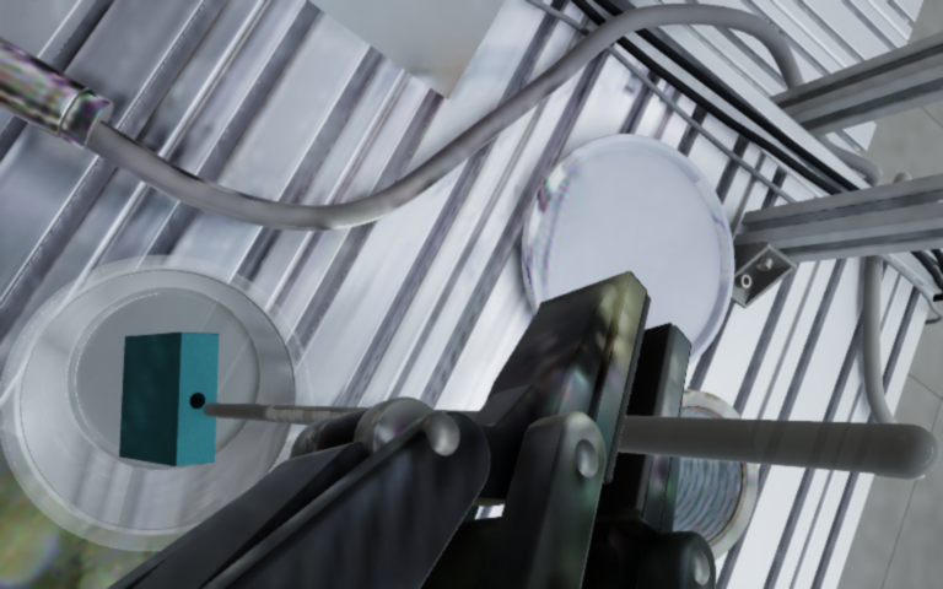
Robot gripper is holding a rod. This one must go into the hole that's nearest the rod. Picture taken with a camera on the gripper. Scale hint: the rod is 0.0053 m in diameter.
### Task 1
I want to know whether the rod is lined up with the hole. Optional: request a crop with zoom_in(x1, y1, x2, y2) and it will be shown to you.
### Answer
zoom_in(150, 360, 280, 490)
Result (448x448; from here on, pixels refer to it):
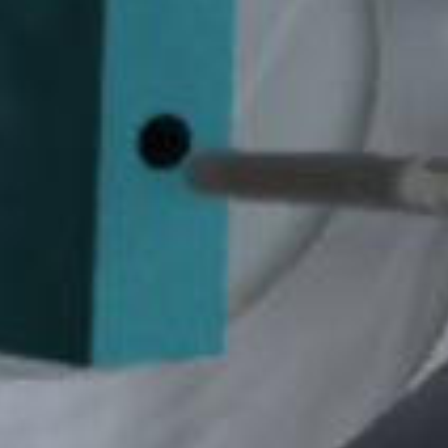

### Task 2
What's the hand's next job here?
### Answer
Swing the rod's rear end 13° away from the camera, pivoting on its leading end. Move the rod 3 mm up in the image and 4 mm toward the camera. Then slide it straight in.

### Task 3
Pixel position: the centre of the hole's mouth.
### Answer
(164, 142)

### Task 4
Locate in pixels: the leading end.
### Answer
(203, 173)

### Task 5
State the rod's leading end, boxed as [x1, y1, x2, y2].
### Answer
[181, 151, 225, 194]

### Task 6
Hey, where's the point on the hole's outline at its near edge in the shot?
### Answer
(137, 140)

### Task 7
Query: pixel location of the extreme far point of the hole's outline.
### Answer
(190, 143)

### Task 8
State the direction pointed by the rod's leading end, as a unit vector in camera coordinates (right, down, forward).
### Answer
[-0.59, 0.11, 0.80]

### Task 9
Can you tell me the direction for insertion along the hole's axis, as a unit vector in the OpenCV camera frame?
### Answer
[-0.75, 0.08, 0.65]

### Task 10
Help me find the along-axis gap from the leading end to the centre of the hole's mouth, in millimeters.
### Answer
1 mm

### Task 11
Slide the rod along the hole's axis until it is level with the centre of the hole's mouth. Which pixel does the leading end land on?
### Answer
(198, 172)
